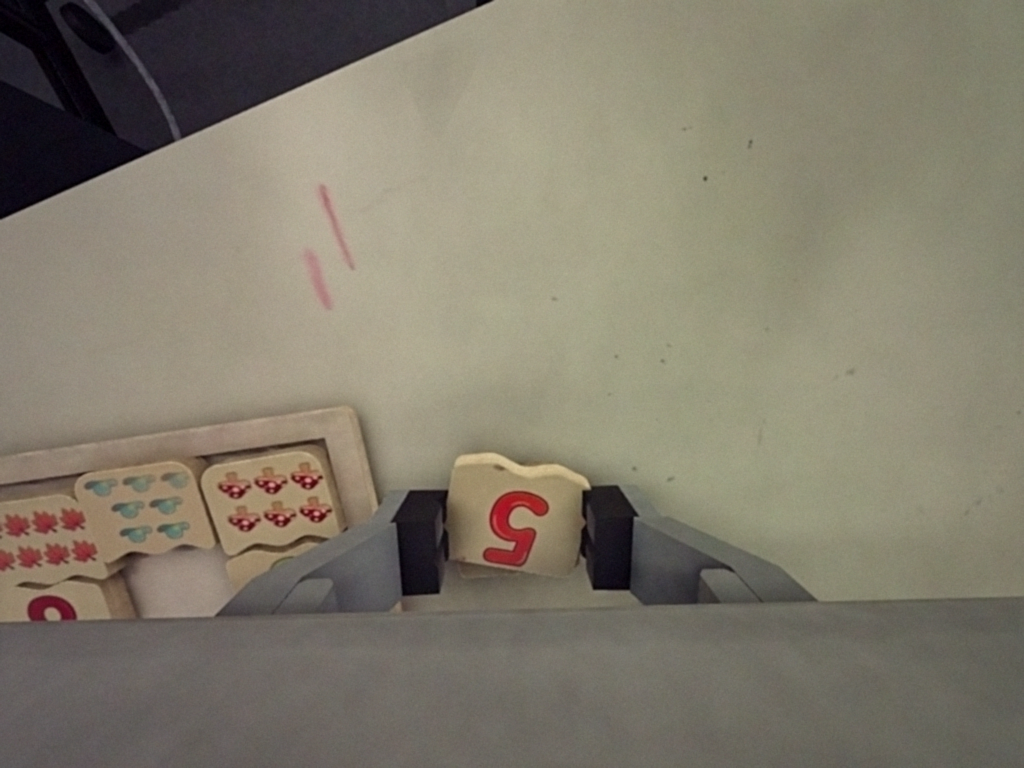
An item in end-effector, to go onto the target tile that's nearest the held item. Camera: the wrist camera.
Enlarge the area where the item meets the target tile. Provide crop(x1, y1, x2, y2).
crop(350, 370, 650, 670)
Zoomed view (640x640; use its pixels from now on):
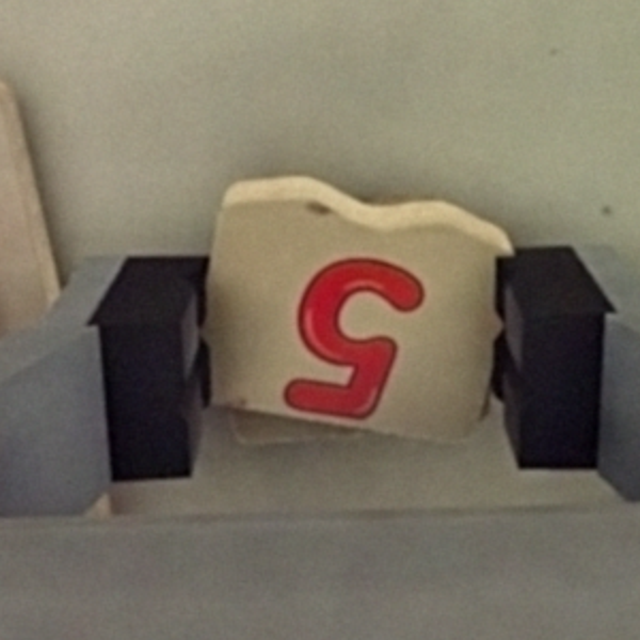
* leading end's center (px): [351, 292]
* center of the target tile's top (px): [353, 341]
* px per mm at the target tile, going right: 7.5
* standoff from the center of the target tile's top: 3.3 mm
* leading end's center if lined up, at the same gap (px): [354, 356]
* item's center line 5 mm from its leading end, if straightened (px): [352, 315]
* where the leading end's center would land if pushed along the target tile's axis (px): [351, 279]
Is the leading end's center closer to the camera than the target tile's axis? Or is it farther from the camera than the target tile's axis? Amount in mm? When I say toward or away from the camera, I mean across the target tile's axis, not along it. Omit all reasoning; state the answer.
closer, 8.8 mm
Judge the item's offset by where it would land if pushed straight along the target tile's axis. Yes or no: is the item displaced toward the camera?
Yes
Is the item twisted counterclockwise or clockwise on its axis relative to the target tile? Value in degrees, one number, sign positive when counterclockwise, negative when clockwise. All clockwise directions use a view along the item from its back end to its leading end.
-17
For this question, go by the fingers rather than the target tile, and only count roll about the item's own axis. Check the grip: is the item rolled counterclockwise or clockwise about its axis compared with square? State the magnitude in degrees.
clockwise, 12°
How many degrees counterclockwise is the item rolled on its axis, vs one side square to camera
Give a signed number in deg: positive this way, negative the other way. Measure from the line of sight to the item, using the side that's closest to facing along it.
-13
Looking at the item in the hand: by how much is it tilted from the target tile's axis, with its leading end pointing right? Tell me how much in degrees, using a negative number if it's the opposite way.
0
